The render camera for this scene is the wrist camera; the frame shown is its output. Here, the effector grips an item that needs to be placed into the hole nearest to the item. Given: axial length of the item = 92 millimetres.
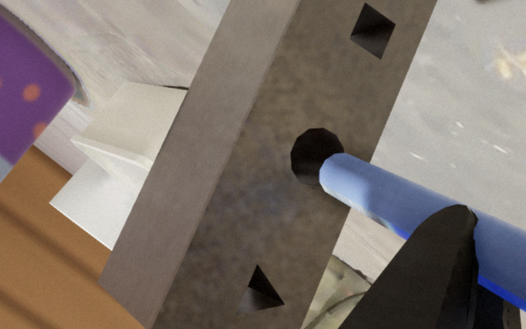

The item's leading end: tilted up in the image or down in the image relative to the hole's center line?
up
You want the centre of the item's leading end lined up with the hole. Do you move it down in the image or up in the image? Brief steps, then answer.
Leading end at (339, 174), hole at (318, 158)
Gap along the axis ≈ 8.6 mm
Pushed straight in, it lands at (318, 172)
Its miss has a component of 14.3 px down in the image
Scale that way ≈ 5.07 px/mm
Offset = 14.3 / 5.07 = 2.8 mm
So: up
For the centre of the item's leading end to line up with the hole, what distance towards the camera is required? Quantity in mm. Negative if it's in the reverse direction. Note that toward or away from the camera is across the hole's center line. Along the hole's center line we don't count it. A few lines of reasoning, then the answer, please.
Leading end at (339, 174), hole at (318, 158)
Gap along the axis ≈ 8.6 mm
Pushed straight in, it lands at (318, 172)
Its miss has a component of 1.0 px away from the camera
Scale that way ≈ 4.49 px/mm
Offset = 1.0 / 4.49 = 0.2 mm
So: 0.2
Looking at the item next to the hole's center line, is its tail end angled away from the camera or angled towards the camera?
towards
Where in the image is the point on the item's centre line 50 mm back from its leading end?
(498, 255)
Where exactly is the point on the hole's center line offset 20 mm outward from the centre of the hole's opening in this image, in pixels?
(372, 161)
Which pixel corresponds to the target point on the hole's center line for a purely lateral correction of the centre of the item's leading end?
(339, 159)
